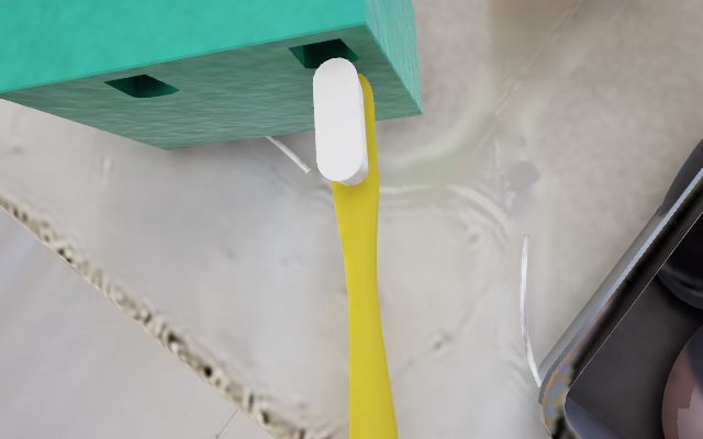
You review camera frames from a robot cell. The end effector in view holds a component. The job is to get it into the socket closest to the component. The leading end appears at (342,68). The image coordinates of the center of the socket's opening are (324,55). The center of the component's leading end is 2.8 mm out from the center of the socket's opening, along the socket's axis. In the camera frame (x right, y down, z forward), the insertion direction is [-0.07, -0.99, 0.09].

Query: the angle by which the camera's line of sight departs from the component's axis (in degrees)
63°
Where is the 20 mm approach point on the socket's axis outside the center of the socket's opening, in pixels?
(330,137)
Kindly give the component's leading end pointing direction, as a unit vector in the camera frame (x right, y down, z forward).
[-0.06, -0.98, 0.21]
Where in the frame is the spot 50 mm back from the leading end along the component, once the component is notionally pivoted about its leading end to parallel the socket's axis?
(356,274)
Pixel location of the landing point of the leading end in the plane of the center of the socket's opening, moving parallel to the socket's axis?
(341,56)
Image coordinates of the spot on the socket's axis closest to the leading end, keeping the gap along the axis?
(325,66)
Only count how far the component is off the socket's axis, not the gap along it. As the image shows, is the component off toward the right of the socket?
Yes
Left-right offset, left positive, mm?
-4.0 mm
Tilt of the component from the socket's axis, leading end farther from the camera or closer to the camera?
farther
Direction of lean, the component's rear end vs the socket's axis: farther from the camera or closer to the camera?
closer
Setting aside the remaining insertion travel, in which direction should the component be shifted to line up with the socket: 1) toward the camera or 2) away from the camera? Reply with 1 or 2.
1
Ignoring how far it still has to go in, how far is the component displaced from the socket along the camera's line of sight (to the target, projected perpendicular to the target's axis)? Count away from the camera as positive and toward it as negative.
+1.5 mm
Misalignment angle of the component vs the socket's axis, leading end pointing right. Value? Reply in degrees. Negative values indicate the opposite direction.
0
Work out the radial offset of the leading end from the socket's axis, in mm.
4.2 mm
